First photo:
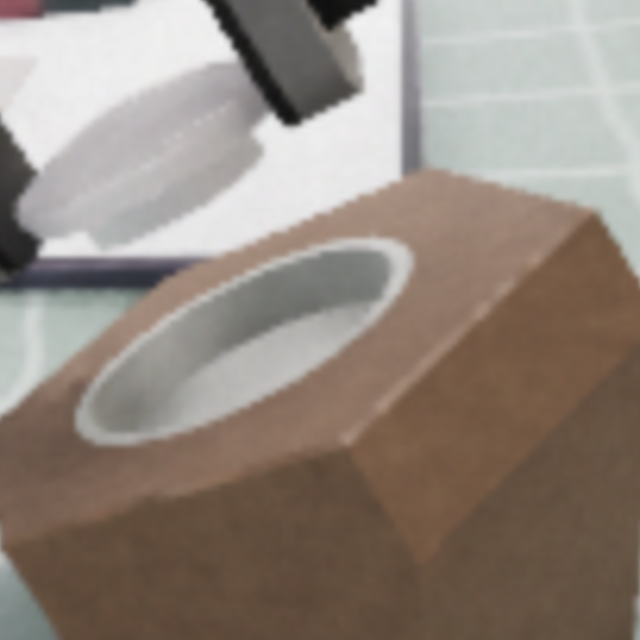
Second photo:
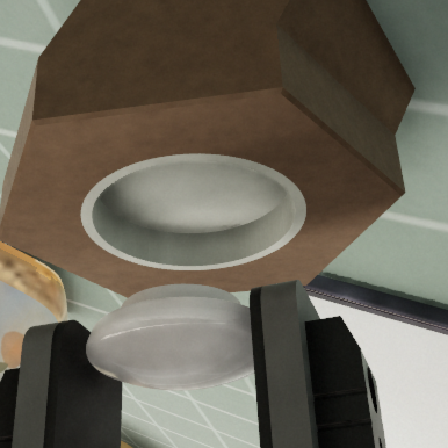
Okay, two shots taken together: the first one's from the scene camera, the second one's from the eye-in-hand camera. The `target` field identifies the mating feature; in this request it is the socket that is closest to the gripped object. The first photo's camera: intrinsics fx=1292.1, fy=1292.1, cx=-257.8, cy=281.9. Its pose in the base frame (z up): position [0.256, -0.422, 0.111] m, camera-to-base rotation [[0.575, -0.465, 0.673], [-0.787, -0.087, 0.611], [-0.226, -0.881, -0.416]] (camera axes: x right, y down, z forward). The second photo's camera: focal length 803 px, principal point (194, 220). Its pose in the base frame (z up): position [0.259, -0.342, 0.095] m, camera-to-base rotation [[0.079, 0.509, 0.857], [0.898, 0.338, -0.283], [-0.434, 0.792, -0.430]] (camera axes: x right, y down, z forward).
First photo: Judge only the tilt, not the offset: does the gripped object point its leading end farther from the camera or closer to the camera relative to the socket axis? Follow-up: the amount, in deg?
closer, 1°
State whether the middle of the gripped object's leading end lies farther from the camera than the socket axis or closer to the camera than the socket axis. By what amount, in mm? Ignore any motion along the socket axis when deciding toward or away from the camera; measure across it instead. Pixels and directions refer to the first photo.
0.0 mm
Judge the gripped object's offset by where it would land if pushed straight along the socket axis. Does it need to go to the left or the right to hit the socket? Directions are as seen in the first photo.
left
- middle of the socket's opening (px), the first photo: (232, 338)
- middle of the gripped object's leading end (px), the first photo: (177, 198)
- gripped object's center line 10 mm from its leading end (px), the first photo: (126, 117)
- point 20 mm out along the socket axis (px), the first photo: (131, 180)
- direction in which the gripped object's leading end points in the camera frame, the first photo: [0.56, 0.83, 0.08]
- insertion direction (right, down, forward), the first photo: [0.56, 0.82, 0.09]
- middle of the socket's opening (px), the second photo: (193, 219)
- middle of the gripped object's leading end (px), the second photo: (181, 310)
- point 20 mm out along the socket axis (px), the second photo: (196, 329)
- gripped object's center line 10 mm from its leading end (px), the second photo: (182, 370)
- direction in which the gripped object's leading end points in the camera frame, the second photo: [-0.03, -0.86, 0.50]
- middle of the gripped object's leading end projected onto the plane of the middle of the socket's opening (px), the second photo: (179, 224)
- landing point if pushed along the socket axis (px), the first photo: (257, 324)
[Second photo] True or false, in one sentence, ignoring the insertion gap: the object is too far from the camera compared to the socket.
True, it is too far from the camera.
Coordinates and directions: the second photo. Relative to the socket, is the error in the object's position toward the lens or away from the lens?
Away from the lens
